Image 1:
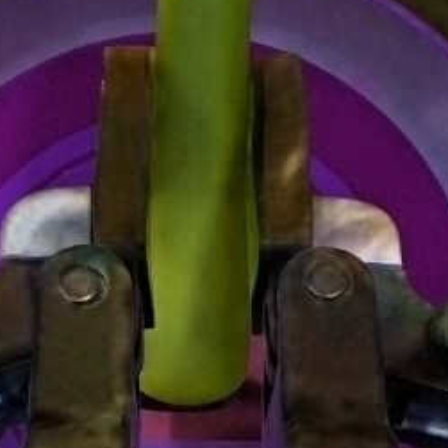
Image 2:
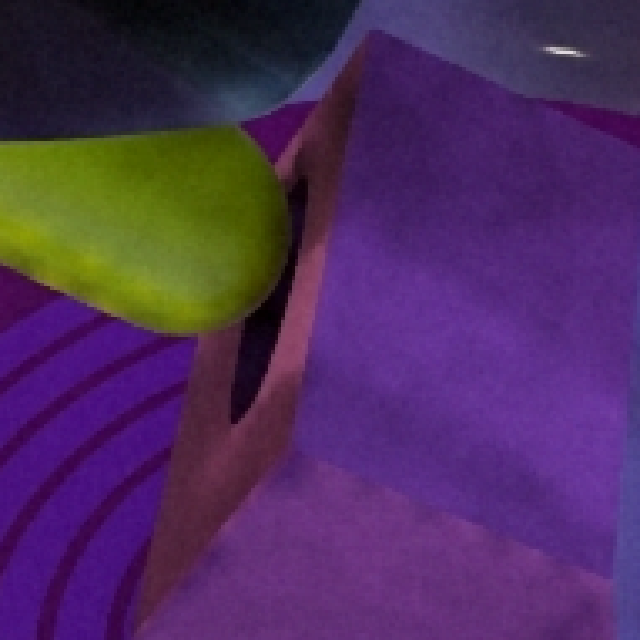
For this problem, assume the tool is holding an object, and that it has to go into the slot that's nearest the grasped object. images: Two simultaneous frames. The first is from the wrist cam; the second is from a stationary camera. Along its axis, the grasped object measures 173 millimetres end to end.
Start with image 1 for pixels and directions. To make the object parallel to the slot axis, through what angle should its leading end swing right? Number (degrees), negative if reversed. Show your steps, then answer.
Leading end at (186, 400)
50 mm back along its center line: (197, 184)
If it were straight, that would be at (192, 187)
The difference has a component of 4.9 px right
At about 6.17 px/mm, that's 4.9 / 6.17 = 0.8 mm
Its tail end leans asin(0.8 / 50) = 1° that way, so its leading end points left
So: 1

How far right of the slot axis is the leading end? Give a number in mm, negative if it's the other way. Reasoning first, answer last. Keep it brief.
Leading end at (186, 400), slot at (176, 390)
Gap along the axis ≈ 0.2 mm
Pushed straight in, it lands at (185, 401)
Its miss has a component of 9.7 px right
Scale that way ≈ 5.11 px/mm
Offset = 9.7 / 5.11 = 1.9 mm
So: 1.9

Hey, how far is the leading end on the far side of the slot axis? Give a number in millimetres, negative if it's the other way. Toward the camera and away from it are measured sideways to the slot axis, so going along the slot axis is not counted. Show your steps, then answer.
Image 1: leading end at (186, 400), slot at (176, 390)
Image 2: leading end at (284, 261), slot at (269, 297)
Let g be the gap along the axis, d the offset away from image 1's camera, and s the offset to the right in image 1
s ≈ 1.9 mm
In image 1 it looks -1.9 mm out along the axis: 0.69 g + 0.72 d - 0.01 s = -1.9
In image 2 it looks 0.0 mm out along the axis: 0.98 g + 0.17 d + 0.15 s = 0.0
Solving: g = 0.2 mm, d = -2.8 mm
So: -2.8
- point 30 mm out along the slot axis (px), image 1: (178, 272)
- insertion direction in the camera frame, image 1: [-0.02, 0.76, 0.65]
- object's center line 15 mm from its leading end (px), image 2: (121, 191)
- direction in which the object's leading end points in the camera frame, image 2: [0.90, 0.38, 0.19]
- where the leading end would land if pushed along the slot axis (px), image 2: (286, 262)

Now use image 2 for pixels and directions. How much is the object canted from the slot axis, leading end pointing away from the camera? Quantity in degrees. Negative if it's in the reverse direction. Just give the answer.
-1
